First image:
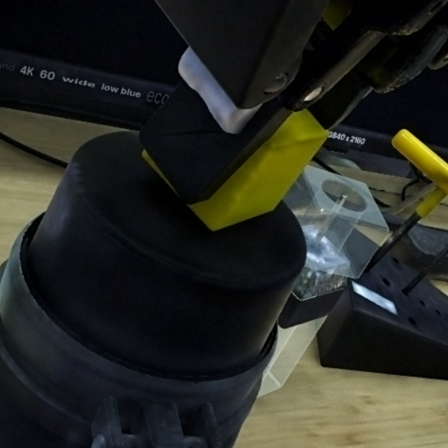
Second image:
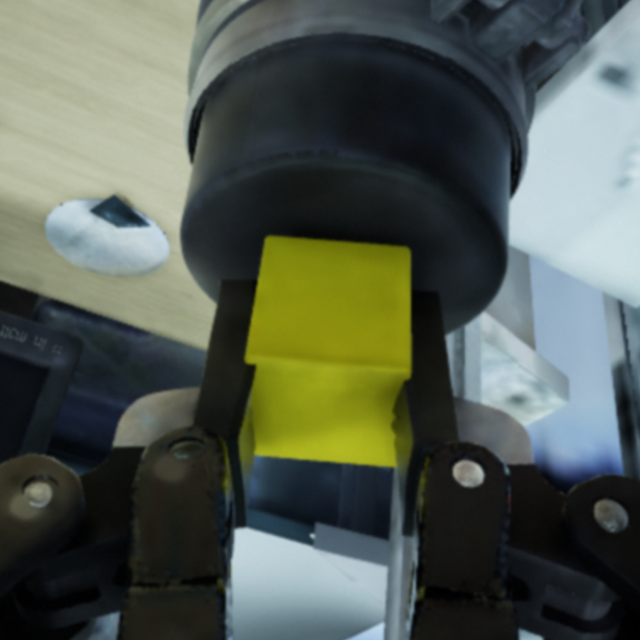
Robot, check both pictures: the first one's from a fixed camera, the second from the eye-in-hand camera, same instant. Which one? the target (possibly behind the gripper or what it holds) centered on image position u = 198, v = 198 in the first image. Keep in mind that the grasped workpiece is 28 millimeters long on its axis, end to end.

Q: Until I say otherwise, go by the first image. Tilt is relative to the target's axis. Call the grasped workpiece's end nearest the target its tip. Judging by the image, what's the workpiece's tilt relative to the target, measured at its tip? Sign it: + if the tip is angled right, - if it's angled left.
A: -7°
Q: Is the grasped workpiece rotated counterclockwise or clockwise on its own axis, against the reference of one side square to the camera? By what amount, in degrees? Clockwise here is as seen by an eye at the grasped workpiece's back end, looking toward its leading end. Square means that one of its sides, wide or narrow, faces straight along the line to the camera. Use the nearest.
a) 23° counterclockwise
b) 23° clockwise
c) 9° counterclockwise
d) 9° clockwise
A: b
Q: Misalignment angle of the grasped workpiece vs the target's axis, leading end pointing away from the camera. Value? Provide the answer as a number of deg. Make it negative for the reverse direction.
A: +5
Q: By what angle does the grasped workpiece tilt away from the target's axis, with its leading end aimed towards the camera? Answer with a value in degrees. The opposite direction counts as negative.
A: -5
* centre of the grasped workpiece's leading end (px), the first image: (209, 184)
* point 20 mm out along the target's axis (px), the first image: (231, 134)
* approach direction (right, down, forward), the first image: [-0.47, 0.77, 0.43]
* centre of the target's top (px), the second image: (341, 270)
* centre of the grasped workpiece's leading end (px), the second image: (336, 289)
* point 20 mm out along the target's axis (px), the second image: (331, 361)
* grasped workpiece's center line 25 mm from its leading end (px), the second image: (326, 399)
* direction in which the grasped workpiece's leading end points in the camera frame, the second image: [0.07, -0.62, 0.78]
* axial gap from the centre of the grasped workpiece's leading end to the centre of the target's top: 5 mm
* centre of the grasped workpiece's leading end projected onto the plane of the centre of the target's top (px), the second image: (339, 268)
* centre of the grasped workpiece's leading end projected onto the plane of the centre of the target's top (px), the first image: (201, 199)
